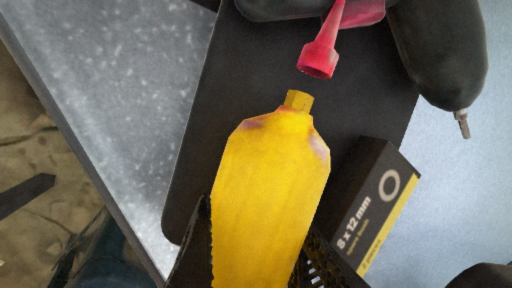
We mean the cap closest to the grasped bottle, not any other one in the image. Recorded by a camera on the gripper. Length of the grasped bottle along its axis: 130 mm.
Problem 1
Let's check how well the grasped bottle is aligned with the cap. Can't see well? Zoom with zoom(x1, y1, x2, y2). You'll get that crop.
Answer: zoom(220, 0, 390, 170)
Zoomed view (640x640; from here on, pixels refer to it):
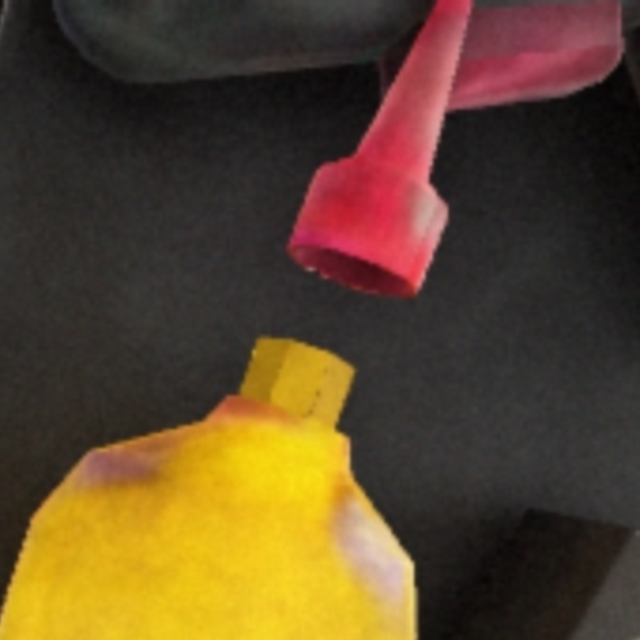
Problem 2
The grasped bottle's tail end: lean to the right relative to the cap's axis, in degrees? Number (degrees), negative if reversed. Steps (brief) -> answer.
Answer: Leading end at (304, 357)
30 mm back along its center line: (235, 553)
If it were straight, that would be at (226, 548)
The difference has a component of 10.5 px to the right
At about 6.8 px/mm, that's 10.5 / 6.8 = 1.5 mm
Its tail end leans asin(1.5 / 30) = 3° that way, so its leading end points to the left
Answer: 3
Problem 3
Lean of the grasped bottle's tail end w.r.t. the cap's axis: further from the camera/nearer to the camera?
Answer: nearer
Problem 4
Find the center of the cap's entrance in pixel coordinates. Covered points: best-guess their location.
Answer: (351, 270)
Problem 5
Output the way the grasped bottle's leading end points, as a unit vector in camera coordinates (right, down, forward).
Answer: [0.33, -0.94, -0.03]
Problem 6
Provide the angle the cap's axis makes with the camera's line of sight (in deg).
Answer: 77
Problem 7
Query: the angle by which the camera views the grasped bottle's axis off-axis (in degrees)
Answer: 76
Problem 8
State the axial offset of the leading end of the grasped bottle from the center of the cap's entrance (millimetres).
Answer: 14.0
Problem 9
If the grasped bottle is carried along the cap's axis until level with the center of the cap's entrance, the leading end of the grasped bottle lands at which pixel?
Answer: (342, 264)
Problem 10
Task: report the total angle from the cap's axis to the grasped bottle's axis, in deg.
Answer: 7
